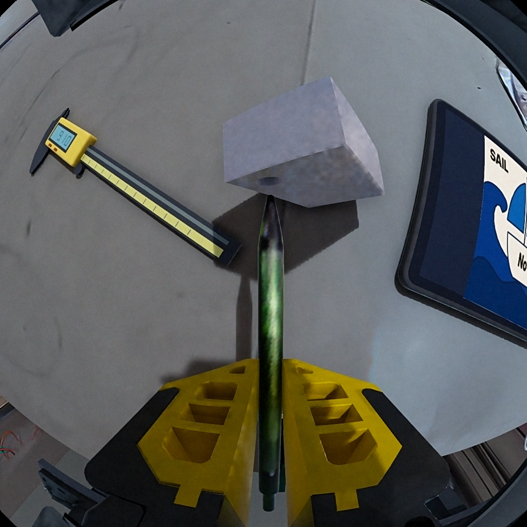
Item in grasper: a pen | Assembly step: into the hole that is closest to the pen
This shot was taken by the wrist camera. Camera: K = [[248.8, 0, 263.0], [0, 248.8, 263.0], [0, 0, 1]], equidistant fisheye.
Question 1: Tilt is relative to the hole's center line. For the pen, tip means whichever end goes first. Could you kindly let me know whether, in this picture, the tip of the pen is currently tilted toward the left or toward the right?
The tip is tilted toward the right.
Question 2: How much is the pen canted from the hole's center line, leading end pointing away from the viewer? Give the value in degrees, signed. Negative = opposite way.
6
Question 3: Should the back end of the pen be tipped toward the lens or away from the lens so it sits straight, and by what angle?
Away from the lens, 6°
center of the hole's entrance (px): (269, 181)
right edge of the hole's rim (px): (282, 180)
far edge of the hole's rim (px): (269, 185)
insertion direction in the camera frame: [-0.08, -1.00, 0.00]
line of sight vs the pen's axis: 68 deg
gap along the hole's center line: 5.3 mm
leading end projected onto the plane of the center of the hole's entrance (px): (269, 181)
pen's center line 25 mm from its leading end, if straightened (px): (275, 257)
